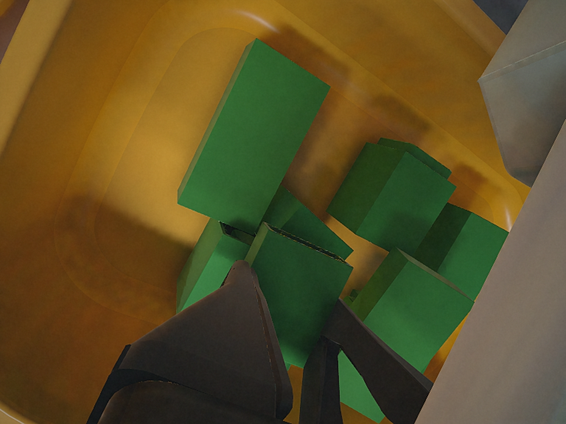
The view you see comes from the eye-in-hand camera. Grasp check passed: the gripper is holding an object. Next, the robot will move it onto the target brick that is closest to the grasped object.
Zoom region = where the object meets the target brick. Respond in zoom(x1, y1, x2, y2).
zoom(80, 130, 370, 420)
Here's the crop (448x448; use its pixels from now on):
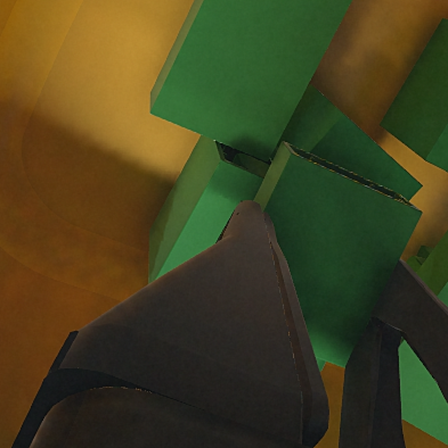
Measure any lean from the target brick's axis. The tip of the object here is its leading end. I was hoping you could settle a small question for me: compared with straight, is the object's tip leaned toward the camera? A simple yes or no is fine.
No
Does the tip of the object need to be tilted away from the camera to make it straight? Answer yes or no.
no
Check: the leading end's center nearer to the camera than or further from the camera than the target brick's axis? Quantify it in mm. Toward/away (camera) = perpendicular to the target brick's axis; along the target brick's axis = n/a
Nearer, 0.8 mm
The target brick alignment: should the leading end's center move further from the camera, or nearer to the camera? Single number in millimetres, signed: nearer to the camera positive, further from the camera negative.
-0.8
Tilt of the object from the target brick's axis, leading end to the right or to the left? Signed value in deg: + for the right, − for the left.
+2
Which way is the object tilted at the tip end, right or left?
Right
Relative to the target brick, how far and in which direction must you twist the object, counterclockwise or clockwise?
Twist it 2° clockwise.
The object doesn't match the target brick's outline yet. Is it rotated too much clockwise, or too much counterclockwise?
It's rotated too much counterclockwise.
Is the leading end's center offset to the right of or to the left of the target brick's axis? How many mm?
Right, 15.4 mm
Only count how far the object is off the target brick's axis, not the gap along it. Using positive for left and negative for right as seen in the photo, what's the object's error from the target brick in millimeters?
-15.4 mm
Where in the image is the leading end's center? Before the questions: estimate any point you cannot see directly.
[307, 239]
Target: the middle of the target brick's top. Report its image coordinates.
[242, 249]
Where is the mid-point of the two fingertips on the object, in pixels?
[310, 253]
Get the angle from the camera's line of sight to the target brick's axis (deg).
31°
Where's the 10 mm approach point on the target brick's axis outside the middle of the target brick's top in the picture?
[248, 270]
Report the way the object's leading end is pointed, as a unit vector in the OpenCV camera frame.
[-0.18, -0.14, 0.97]
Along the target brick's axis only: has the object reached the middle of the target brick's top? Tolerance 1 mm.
No
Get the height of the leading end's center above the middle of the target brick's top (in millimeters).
9.2 mm
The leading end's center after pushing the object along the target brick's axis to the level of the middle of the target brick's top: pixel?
[297, 221]
